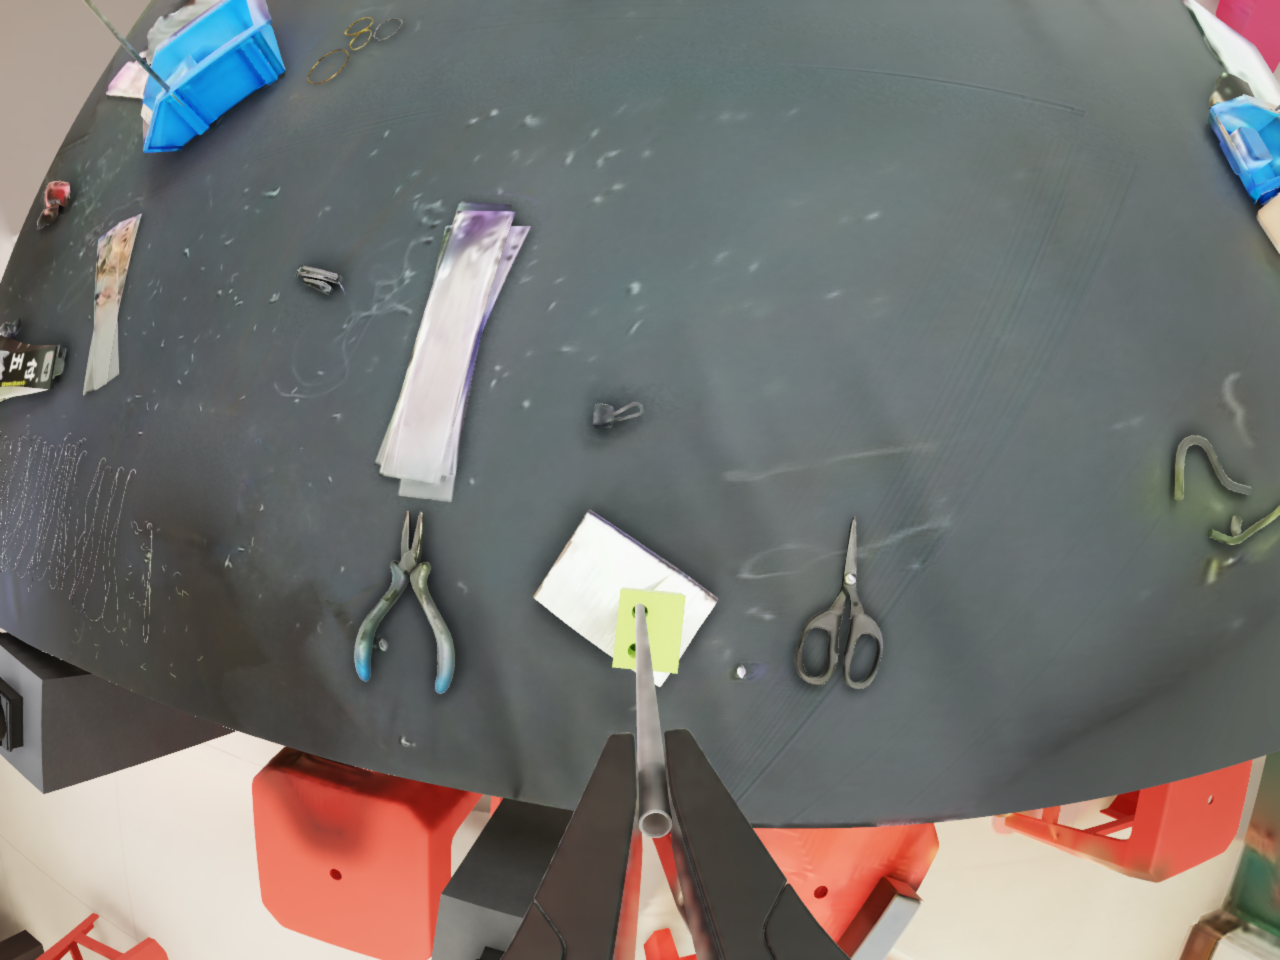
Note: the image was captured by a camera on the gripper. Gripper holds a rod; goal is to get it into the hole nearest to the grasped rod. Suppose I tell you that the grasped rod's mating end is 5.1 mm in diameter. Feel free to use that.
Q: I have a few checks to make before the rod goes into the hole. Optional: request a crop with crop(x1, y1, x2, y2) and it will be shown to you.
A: crop(570, 560, 670, 660)
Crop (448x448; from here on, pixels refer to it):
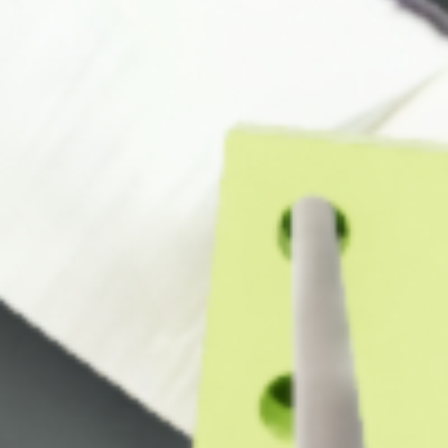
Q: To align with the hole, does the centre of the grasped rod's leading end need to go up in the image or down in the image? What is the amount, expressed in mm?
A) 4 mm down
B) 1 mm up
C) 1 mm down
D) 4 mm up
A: A
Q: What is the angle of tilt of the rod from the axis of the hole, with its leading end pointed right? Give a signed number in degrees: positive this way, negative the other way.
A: -1
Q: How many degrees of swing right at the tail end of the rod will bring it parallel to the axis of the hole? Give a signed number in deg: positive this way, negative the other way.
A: -1
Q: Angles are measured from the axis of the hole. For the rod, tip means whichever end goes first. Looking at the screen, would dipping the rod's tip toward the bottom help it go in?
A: Yes
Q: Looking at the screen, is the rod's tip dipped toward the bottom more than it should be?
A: No
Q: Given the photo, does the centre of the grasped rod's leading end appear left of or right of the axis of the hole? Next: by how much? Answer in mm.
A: 0 mm
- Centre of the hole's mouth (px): (312, 234)
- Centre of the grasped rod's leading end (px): (312, 215)
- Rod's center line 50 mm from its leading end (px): (317, 286)
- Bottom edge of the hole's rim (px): (312, 270)
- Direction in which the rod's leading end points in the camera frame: [-0.01, 0.07, 1.00]
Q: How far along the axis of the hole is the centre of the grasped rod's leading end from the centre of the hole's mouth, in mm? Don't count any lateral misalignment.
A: Hard to tell from nearly end-on: about 1 to 36 mm. A side view would help.
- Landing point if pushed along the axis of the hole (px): (314, 203)
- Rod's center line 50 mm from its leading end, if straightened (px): (308, 247)
